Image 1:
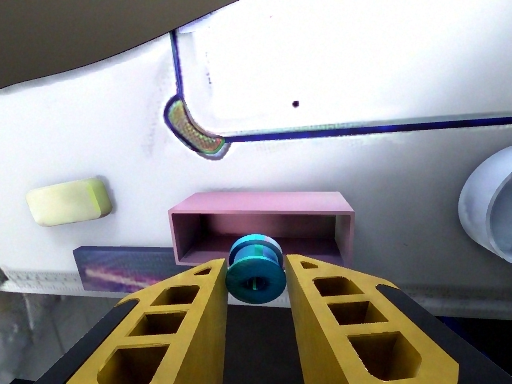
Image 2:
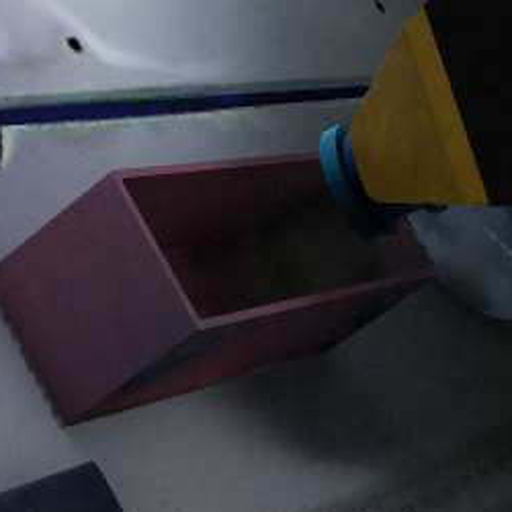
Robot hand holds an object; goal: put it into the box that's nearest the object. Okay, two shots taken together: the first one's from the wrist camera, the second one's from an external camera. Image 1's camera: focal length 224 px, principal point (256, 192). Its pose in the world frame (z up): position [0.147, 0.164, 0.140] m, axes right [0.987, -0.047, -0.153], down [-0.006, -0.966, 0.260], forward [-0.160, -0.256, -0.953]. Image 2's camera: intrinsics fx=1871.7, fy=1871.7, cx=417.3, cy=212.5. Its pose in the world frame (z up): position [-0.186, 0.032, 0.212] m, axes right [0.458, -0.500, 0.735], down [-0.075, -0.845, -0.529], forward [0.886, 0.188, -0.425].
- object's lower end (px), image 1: (256, 256)
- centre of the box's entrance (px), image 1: (256, 240)
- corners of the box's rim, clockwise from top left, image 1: (170, 212), (351, 214), (347, 270), (178, 262)
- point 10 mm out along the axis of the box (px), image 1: (253, 250)
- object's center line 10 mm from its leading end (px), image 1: (255, 272)
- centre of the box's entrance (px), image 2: (292, 227)
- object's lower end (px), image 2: (352, 186)
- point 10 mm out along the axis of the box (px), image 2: (328, 200)
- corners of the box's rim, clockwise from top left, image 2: (119, 177), (366, 153), (433, 268), (199, 320)
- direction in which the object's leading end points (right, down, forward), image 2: [-0.86, 0.40, 0.33]
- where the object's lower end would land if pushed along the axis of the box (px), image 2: (298, 227)
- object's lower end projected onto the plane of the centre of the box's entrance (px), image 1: (260, 240)
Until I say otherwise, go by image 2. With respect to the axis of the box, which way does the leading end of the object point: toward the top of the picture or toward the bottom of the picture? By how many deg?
up, 10.7°
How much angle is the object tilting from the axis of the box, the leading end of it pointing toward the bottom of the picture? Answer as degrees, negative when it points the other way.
-10.7
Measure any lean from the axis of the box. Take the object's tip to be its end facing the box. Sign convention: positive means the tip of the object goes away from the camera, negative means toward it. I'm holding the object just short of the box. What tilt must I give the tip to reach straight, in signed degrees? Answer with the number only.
5.4
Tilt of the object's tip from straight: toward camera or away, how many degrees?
Toward, 5.4°
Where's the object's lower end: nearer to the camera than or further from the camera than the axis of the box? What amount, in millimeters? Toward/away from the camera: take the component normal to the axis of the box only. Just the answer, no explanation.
further, 2 mm
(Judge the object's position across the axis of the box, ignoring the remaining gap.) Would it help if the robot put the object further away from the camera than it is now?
No
